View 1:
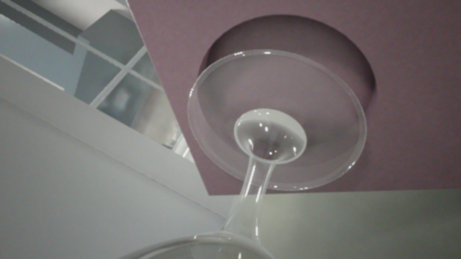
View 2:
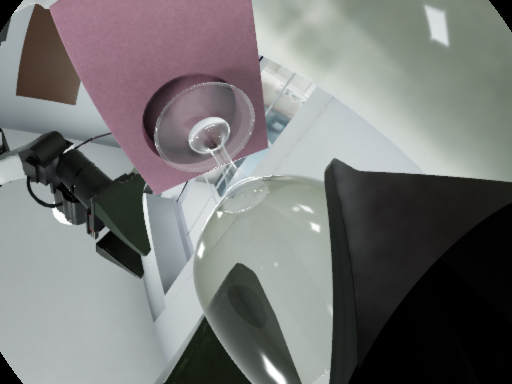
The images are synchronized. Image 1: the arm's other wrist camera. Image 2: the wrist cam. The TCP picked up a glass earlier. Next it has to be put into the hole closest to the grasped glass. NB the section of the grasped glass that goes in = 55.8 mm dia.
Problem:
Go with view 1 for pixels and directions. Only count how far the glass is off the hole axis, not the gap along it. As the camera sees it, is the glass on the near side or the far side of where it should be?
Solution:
the far side
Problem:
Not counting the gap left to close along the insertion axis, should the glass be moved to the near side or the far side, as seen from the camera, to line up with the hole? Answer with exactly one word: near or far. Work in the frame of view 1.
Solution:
near
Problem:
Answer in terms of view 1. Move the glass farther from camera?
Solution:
No
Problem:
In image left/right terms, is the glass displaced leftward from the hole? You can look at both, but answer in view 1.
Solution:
Yes
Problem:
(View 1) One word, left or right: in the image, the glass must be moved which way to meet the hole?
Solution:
right
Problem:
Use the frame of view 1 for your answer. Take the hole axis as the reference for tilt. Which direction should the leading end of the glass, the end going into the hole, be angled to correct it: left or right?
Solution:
left
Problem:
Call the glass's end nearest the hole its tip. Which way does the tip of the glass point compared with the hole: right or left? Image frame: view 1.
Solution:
Right
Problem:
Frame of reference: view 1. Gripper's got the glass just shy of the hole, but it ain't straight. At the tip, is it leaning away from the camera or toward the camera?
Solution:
Toward
